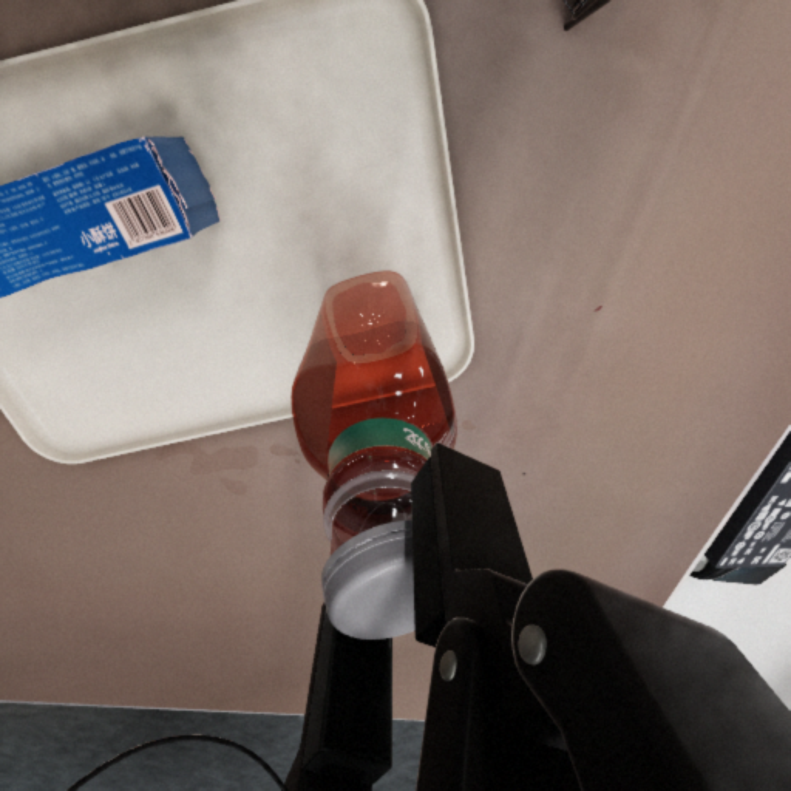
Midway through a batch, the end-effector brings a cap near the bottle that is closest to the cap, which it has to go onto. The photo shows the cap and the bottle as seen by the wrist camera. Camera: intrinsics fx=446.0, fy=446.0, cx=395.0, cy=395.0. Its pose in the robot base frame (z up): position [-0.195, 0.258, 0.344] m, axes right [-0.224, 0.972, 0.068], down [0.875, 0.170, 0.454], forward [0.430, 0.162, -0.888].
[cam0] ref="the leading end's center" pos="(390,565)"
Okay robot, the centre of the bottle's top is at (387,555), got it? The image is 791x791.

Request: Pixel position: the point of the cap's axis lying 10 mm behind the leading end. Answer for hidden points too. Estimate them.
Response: (399,597)

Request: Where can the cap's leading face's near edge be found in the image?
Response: (389,522)

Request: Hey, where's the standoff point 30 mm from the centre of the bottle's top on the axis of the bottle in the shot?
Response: (394,648)

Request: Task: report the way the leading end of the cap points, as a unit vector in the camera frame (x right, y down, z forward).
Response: [-0.25, -0.58, 0.77]

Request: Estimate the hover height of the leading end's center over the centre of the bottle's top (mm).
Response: 7.1 mm

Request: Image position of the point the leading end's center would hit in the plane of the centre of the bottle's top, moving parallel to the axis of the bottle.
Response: (389,547)

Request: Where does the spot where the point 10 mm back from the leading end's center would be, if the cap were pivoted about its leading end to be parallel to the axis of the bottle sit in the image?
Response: (392,594)

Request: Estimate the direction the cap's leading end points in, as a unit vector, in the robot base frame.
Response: [-0.12, -0.22, -0.97]

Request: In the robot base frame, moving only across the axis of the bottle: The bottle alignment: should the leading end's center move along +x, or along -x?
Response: +x

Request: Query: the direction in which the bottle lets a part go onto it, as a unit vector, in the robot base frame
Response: [0.00, 0.00, -1.00]

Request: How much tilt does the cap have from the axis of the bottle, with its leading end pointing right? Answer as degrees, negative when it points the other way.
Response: -10

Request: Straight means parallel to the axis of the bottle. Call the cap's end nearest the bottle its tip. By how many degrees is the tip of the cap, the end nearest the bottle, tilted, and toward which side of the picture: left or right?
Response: 10° to the left

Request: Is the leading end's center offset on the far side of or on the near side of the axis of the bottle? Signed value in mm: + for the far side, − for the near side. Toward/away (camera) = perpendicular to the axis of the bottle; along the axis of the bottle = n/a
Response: -3.3

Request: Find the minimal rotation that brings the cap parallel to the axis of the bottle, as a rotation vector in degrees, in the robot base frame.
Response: [13, -7, 0]

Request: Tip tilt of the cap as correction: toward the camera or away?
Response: As correction, the tip should be tilted 10° away from the camera.

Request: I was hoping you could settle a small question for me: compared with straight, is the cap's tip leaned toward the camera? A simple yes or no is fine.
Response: Yes
